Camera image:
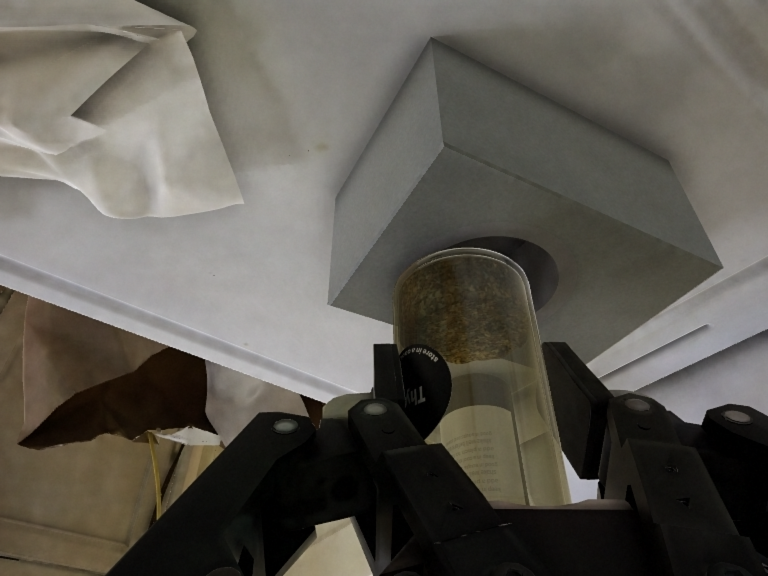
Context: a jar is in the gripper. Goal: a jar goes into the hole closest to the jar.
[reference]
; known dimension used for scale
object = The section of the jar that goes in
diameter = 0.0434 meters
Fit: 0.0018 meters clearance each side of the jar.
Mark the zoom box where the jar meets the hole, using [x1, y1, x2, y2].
[220, 150, 610, 540]
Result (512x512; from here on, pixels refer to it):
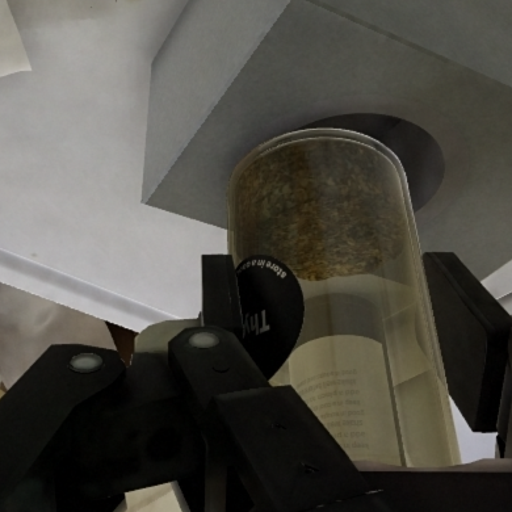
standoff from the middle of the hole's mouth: 1.5 mm
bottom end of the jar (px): (313, 175)
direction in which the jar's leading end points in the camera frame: [-0.01, -0.81, 0.59]
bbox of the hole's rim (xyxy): [256, 113, 444, 235]
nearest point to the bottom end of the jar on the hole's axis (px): (349, 184)
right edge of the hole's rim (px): (445, 167)
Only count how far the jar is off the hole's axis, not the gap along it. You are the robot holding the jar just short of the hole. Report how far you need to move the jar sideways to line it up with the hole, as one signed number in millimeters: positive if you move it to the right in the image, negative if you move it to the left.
+8.4 mm
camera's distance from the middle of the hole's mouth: 19.4 cm
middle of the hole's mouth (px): (349, 179)
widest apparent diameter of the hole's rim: 190 px
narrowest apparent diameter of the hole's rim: 120 px
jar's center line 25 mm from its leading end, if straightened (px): (323, 260)
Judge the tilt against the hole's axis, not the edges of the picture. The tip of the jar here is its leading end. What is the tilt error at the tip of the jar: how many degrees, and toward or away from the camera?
4° toward the camera
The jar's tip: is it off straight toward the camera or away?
Toward, by 4°.
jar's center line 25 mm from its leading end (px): (323, 264)
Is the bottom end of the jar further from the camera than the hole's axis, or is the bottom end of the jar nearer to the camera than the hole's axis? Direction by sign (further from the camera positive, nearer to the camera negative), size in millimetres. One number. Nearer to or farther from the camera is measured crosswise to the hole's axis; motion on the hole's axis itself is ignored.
-5.0
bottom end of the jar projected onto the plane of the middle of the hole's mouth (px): (313, 171)
